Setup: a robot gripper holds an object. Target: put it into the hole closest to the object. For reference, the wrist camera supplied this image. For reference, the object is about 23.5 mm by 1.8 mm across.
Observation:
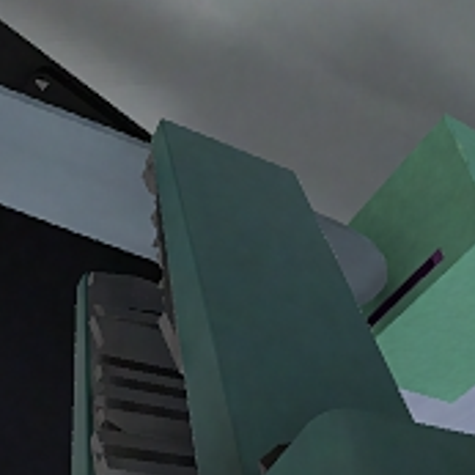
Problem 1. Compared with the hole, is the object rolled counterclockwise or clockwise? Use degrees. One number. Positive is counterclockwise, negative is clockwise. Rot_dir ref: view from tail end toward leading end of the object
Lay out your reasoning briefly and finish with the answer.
Across its leading end, its midline runs from (361, 305) to (391, 276)
Matched to the hole, that would run from (362, 305) to (391, 275)
So it's rolled about 1° clockwise
Final answer: -1
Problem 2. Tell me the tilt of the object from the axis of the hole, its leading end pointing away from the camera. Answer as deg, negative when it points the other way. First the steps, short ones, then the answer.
If it were straight, the object would be seen about 54° from end-on
It's seen about 55° from end-on
Its tail end leans 55 - 54 = 1° away from the camera, so its leading end points toward the camera
Final answer: -1
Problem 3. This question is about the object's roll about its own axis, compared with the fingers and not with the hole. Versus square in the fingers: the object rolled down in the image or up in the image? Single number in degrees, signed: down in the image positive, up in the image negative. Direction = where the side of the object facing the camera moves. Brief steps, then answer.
Across its leading end, its midline runs from (361, 305) to (391, 276)
Square in the fingers, that would run from (362, 307) to (391, 274)
So it's rolled about 7° down in the image
Final answer: 7
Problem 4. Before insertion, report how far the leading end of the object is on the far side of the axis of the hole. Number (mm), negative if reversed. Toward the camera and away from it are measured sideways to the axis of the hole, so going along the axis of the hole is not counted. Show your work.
Leading end at (376, 291), hole at (394, 298)
Gap along the axis ≈ 0.7 mm
Pushed straight in, it lands at (379, 292)
Its miss has a component of 16.2 px away from the camera
Scale that way ≈ 2.89 px/mm
Offset = 16.2 / 2.89 = 5.6 mm
Final answer: 5.6
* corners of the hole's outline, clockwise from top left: (357, 328), (431, 256), (435, 265), (359, 338)
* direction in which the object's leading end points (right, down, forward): [0.81, 0.28, 0.52]
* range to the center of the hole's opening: 14.5 cm
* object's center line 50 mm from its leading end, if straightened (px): (155, 208)
